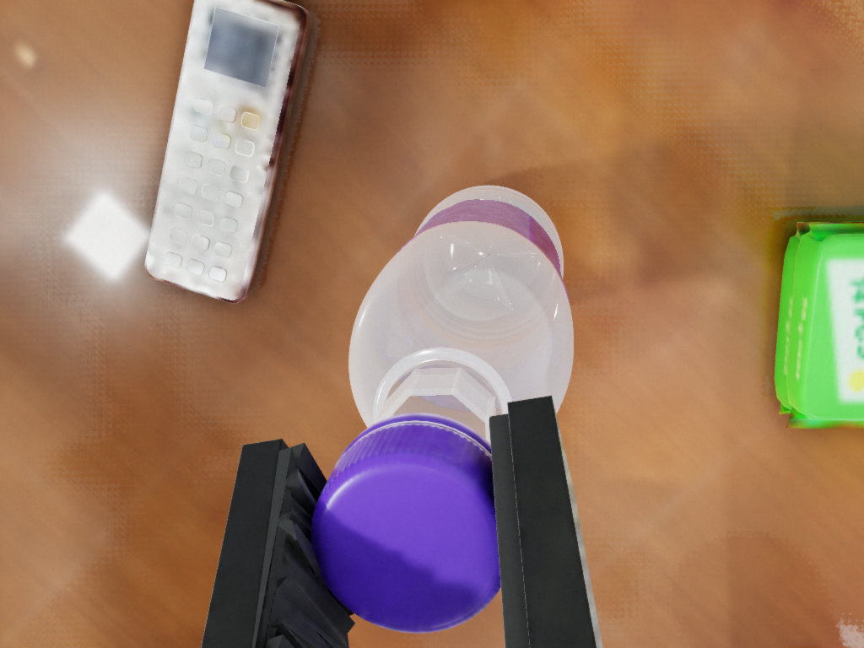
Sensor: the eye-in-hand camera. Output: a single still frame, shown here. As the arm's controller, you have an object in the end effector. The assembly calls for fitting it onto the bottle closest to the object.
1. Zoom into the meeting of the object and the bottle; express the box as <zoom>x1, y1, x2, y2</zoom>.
<zoom>260, 310, 560, 610</zoom>
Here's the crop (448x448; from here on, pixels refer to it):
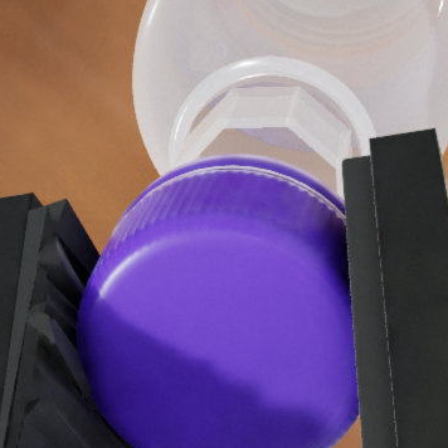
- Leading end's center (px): (243, 278)
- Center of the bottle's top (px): (260, 200)
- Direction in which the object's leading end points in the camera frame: [0.12, -0.27, 0.96]
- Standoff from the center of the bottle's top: 27.6 mm
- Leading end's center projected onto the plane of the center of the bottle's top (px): (269, 182)
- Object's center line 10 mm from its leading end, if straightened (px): (230, 323)
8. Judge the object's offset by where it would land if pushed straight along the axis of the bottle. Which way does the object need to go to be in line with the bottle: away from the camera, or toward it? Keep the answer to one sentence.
It needs to go away from the camera.
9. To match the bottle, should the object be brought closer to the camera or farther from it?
Farther
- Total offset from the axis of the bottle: 2.9 mm
